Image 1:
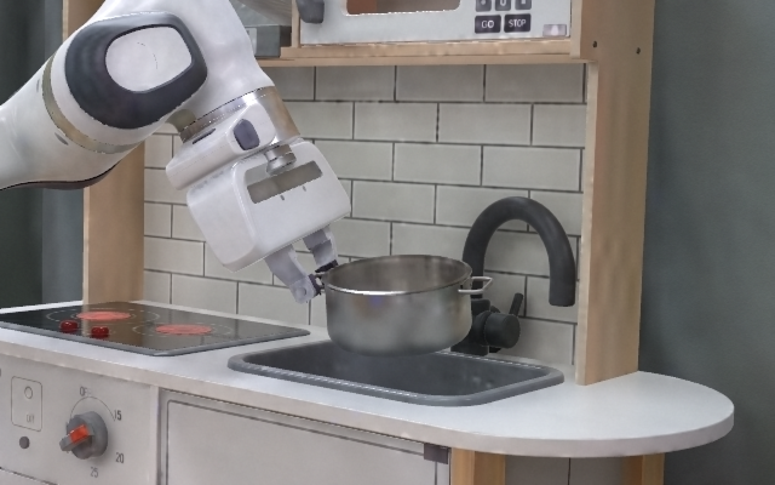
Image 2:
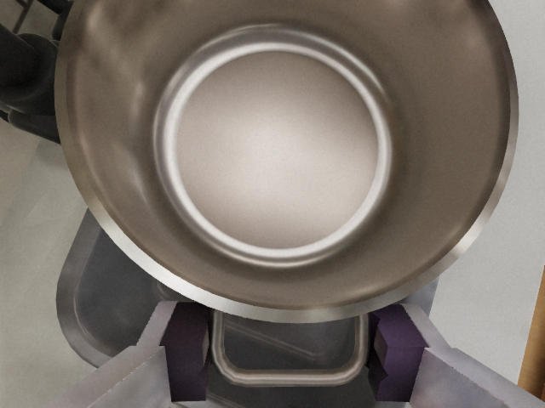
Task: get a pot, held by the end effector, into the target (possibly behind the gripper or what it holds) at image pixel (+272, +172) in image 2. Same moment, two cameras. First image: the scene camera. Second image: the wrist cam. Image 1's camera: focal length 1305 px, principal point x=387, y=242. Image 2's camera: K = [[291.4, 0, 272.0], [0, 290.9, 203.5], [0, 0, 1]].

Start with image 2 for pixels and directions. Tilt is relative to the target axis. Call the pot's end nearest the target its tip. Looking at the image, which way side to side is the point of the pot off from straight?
Left

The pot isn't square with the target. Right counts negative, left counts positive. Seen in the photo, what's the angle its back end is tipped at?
-9°

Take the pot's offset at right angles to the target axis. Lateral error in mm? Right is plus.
6.4 mm

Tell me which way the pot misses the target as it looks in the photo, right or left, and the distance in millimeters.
Right, 6.4 millimeters

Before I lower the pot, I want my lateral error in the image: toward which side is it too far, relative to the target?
The right.

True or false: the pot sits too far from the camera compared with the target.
True

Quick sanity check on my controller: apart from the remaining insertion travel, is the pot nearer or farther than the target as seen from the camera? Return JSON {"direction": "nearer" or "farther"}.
{"direction": "farther"}

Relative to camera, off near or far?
Far

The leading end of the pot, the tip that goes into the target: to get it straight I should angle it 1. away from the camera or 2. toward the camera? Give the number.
2

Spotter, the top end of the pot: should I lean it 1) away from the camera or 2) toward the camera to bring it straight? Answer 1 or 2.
1
